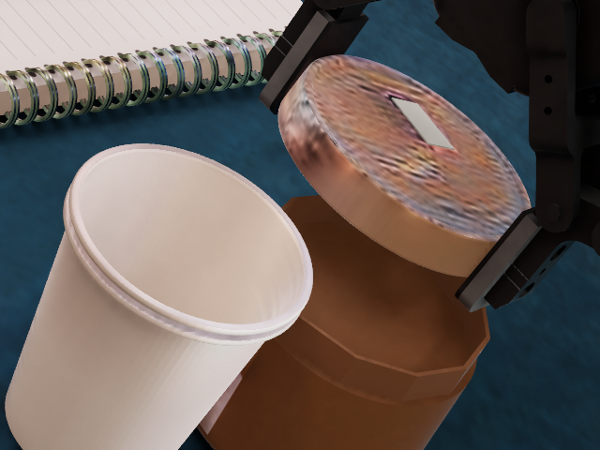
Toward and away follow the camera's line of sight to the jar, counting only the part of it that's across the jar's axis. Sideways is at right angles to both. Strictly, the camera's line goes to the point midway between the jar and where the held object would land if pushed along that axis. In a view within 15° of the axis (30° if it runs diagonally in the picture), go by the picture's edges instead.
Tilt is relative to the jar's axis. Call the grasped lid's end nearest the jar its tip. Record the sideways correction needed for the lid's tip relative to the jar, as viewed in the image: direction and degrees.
Right, 5°
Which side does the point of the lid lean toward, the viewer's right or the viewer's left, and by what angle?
The viewer's left, 5°
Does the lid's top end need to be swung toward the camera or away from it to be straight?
The top end needs to be swung toward the camera.
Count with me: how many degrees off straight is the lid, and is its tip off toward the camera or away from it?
8 degrees, toward the camera.
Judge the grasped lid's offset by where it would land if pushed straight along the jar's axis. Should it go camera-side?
Yes.
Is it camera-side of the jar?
No.
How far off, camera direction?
25 mm too far from the camera.
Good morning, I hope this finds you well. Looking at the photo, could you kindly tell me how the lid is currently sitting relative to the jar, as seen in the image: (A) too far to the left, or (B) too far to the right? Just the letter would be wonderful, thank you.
A
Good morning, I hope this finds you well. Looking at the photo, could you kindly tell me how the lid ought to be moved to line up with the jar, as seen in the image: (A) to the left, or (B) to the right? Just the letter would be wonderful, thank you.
B
